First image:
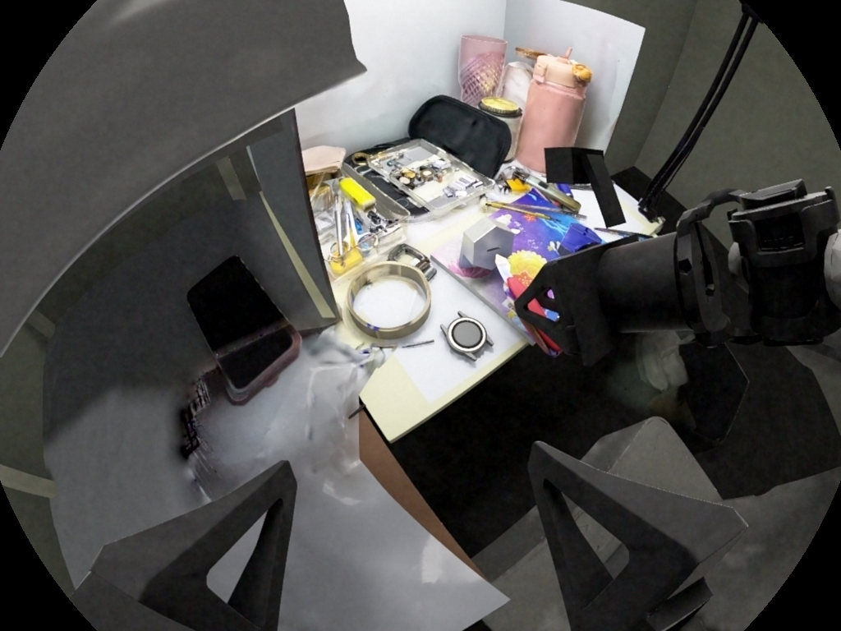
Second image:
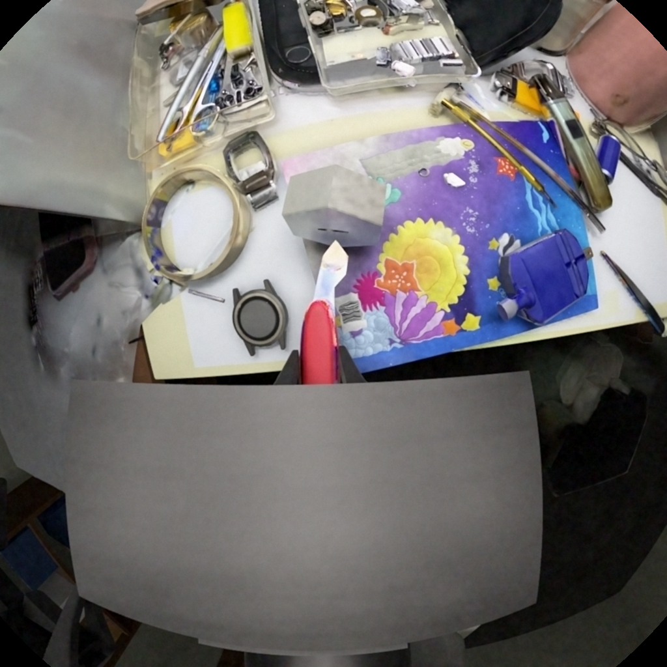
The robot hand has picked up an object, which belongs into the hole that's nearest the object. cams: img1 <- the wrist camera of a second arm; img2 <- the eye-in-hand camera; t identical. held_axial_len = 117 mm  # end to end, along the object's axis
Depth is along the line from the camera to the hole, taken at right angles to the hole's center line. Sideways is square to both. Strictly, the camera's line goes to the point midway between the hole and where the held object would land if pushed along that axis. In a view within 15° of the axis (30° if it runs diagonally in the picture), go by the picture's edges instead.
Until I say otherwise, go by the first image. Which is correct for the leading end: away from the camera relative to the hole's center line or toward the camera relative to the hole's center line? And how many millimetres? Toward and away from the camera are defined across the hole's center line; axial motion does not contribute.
Away, 5 mm

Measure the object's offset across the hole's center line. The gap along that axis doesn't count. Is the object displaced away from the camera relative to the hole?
Yes
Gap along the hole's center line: 3 mm
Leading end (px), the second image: (336, 240)
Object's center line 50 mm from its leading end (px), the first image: (522, 293)
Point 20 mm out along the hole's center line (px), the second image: (326, 268)
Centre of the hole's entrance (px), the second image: (333, 230)

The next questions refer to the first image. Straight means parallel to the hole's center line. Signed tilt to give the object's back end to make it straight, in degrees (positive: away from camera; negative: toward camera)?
-15°

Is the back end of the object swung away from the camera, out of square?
Yes
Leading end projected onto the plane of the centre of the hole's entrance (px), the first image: (494, 252)
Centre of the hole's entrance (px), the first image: (493, 249)
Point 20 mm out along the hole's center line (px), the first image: (504, 259)
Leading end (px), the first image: (496, 254)
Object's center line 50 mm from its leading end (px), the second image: (329, 334)
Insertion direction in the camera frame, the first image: [-0.33, -0.66, 0.67]
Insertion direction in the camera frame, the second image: [0.15, -0.99, 0.03]
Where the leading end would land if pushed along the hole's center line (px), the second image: (336, 234)
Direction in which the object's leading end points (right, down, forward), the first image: [-0.39, -0.82, 0.43]
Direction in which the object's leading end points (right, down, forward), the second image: [0.07, -0.96, -0.26]

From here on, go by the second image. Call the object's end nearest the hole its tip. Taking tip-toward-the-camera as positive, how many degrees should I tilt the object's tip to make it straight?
-16 degrees

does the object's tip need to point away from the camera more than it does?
yes
